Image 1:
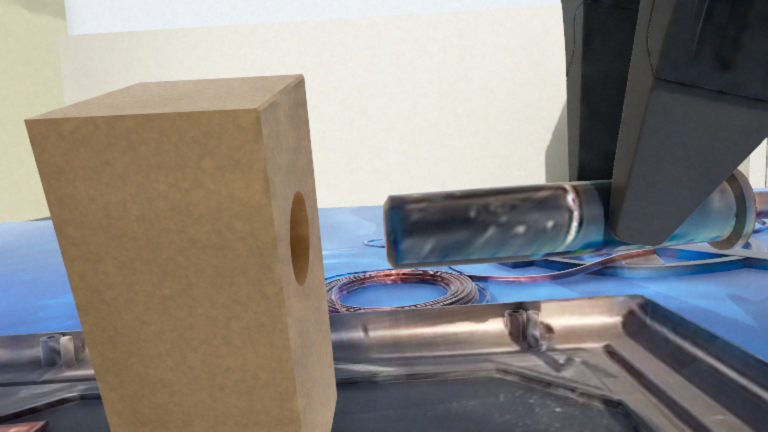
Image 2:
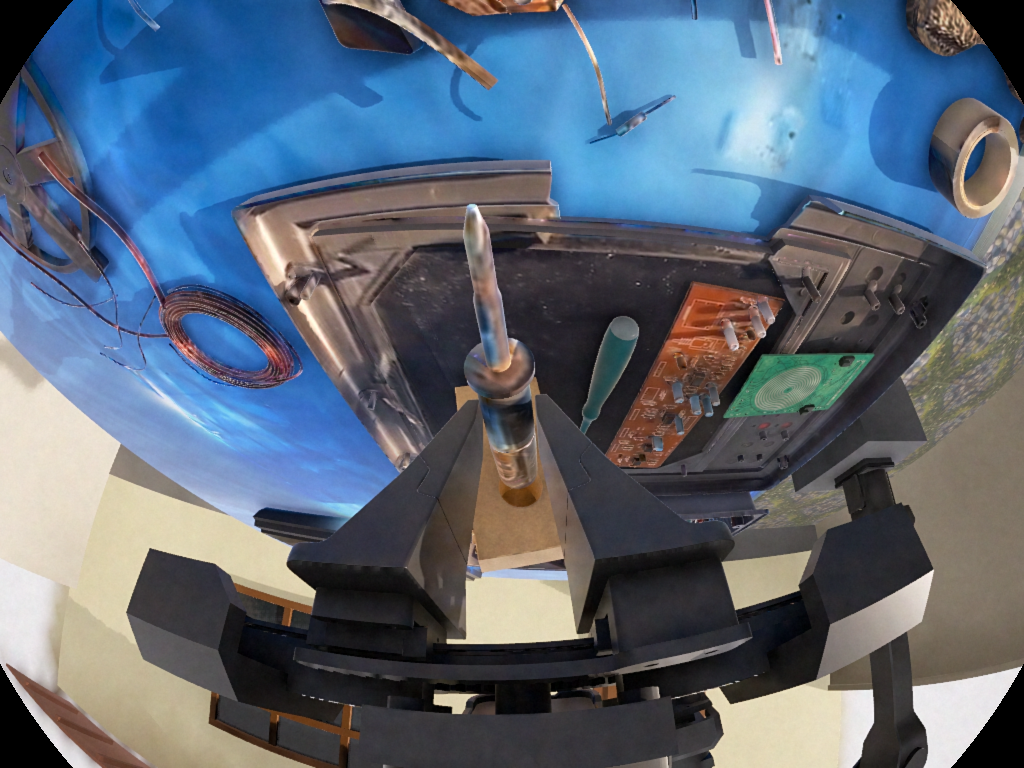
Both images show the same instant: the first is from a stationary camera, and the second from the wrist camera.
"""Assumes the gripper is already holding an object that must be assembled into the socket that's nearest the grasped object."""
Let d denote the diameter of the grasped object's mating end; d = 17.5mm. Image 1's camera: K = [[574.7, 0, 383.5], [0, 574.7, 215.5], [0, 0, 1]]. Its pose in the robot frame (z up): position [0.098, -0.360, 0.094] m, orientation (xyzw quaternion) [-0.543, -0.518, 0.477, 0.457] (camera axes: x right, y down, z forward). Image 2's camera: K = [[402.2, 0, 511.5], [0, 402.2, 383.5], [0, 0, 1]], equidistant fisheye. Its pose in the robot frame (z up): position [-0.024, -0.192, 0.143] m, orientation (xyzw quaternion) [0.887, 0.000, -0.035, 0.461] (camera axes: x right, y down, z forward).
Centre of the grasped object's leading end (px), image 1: [385, 232]
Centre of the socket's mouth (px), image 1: [300, 238]
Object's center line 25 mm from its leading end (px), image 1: [493, 224]
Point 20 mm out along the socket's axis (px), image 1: [388, 235]
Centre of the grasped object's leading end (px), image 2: [518, 471]
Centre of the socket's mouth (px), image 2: [520, 486]
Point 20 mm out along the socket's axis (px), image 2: [522, 470]
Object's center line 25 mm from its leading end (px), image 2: [514, 448]
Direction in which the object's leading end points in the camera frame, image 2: [0.08, 0.56, 0.83]
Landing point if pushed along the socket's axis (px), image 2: [516, 486]
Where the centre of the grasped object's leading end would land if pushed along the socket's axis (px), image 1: [302, 235]

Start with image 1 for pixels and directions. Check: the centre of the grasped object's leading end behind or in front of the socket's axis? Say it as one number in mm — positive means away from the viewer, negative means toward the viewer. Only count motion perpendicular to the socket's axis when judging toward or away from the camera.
1.8

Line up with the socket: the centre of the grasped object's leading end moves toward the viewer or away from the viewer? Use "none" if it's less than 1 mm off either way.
Toward

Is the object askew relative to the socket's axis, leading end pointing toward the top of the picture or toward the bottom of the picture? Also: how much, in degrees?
2 degrees down

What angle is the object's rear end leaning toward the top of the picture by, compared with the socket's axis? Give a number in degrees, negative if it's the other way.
2

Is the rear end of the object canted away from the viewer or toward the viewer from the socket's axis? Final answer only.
Away

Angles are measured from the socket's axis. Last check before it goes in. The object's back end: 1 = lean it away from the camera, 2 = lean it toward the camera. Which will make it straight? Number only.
2

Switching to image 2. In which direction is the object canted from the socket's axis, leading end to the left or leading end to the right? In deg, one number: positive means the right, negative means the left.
6

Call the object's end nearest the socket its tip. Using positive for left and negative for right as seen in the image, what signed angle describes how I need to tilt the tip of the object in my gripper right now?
6°
